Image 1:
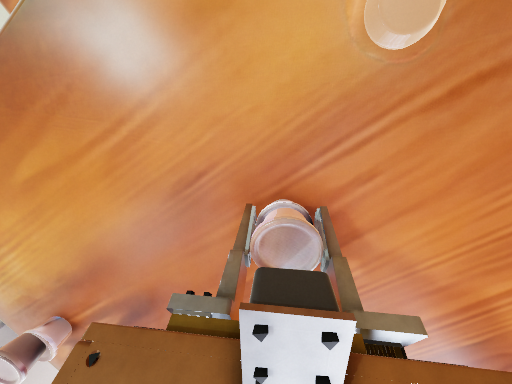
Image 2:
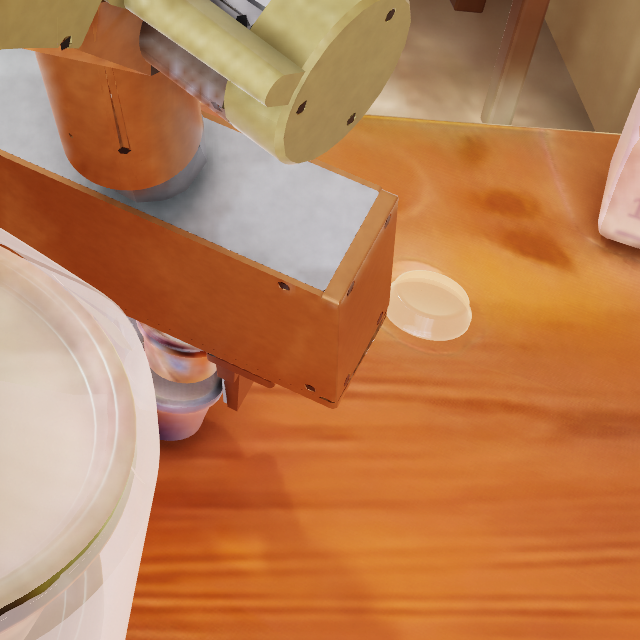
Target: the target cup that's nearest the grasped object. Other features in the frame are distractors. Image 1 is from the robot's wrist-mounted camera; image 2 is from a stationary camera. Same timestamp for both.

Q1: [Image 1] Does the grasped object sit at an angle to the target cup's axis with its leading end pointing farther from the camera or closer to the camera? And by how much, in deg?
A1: 6° closer

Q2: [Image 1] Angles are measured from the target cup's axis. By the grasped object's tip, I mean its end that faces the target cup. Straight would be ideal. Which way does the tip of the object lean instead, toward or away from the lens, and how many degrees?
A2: Toward the lens, 6°

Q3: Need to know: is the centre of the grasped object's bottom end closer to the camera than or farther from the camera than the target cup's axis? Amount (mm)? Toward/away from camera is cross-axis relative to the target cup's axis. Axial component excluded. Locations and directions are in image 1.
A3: 4.5 mm closer

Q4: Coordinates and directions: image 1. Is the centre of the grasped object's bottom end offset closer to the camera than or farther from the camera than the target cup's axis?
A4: closer
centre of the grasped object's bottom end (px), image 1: (284, 226)
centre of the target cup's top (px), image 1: (284, 230)
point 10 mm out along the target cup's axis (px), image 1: (284, 237)
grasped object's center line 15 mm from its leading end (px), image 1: (285, 240)
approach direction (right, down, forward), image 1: [0.11, -0.28, 0.96]
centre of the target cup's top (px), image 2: (175, 370)
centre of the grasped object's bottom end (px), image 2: (182, 357)
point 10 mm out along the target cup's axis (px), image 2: (179, 351)
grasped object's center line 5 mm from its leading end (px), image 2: (183, 348)
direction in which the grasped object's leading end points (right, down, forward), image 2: [-0.17, 0.70, 0.69]
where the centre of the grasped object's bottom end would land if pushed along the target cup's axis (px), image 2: (180, 364)
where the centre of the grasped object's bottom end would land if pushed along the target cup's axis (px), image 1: (284, 224)

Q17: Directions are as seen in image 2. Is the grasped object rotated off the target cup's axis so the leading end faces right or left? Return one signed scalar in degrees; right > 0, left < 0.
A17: 2
